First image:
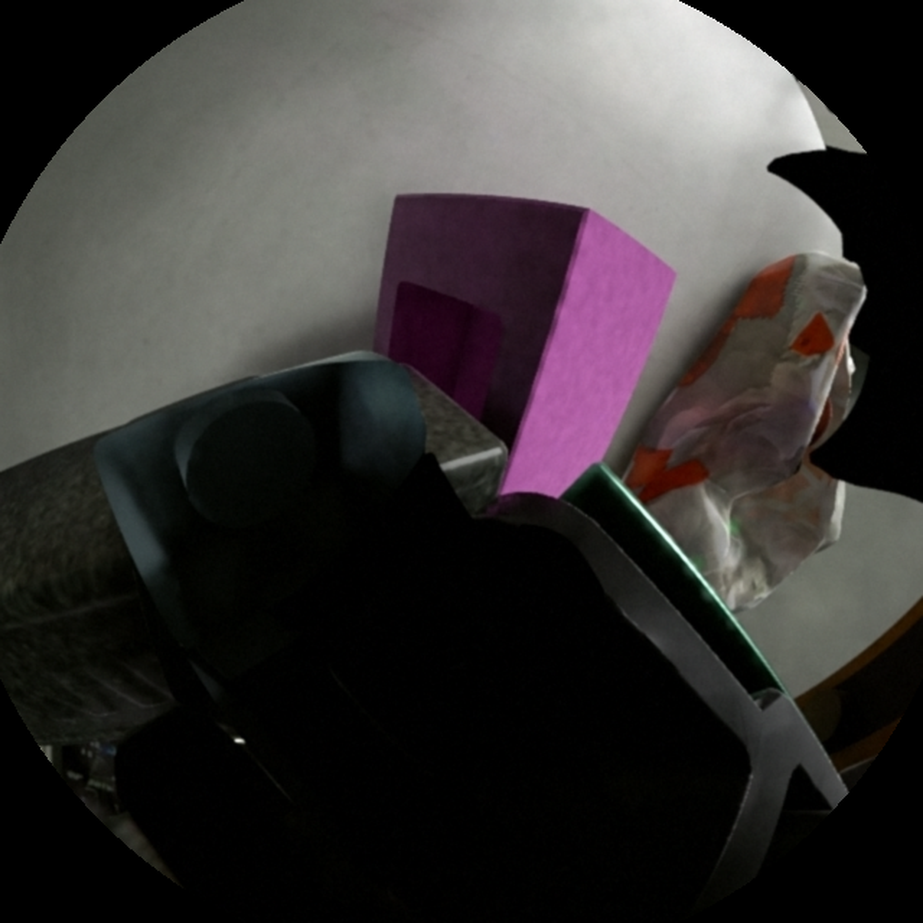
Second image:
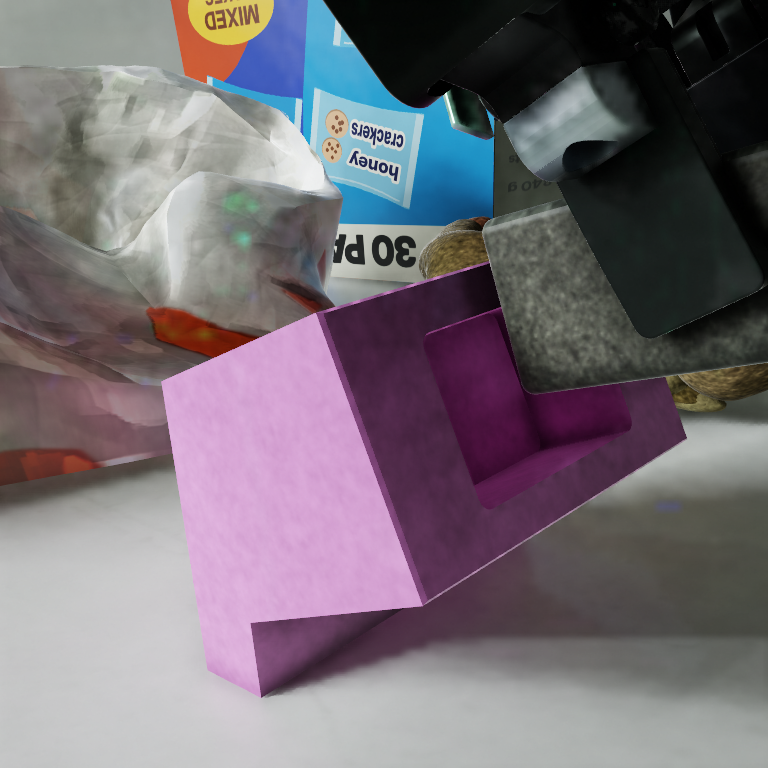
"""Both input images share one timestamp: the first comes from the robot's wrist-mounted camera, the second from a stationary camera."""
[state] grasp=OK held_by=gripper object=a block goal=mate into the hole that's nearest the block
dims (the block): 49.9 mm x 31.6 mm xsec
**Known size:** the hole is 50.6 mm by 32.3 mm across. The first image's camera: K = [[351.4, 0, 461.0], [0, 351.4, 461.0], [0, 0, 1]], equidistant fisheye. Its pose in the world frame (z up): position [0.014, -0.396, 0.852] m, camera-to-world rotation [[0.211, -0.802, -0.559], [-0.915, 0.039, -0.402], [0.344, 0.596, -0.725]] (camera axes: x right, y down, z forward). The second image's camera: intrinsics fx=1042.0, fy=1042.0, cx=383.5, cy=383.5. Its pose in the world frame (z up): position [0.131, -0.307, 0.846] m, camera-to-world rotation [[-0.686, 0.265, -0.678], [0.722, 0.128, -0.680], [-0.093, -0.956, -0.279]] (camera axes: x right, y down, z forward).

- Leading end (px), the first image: [438, 505]
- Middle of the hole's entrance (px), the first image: [422, 409]
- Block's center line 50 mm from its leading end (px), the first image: [189, 586]
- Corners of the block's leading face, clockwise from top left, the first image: [410, 359], [517, 446], [463, 623], [400, 532]
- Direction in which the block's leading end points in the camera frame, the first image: [0.82, -0.24, 0.51]
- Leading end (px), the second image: [568, 284]
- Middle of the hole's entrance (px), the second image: [536, 385]
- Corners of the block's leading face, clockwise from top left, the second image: [474, 224], [608, 188], [644, 333], [519, 397]
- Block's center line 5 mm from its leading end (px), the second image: [590, 279]
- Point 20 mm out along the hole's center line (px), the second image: [624, 360]
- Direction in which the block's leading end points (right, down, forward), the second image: [-0.73, 0.12, 0.67]
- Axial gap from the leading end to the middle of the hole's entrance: 0.0055 m
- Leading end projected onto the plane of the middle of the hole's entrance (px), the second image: [545, 292]
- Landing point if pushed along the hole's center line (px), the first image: [458, 496]
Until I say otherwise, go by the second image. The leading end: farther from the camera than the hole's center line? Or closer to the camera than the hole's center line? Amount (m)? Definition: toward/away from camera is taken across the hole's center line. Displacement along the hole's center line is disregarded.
Farther, 0.0117 m
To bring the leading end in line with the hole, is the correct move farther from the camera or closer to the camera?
Closer
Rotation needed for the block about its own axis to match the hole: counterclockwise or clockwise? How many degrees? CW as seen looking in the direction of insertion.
Clockwise, 0.8°
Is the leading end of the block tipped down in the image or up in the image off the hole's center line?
Up
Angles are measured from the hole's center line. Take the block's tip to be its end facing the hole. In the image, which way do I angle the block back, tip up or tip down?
Tip down
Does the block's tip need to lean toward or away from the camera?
It needs to lean away from the camera.
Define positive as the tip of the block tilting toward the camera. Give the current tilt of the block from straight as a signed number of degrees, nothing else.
4.0
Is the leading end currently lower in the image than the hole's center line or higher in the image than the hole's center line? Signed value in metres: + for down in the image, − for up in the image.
-0.0164
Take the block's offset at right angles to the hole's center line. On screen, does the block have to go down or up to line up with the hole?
Down
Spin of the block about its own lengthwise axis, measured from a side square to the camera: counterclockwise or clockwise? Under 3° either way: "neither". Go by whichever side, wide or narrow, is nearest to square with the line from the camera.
Counterclockwise
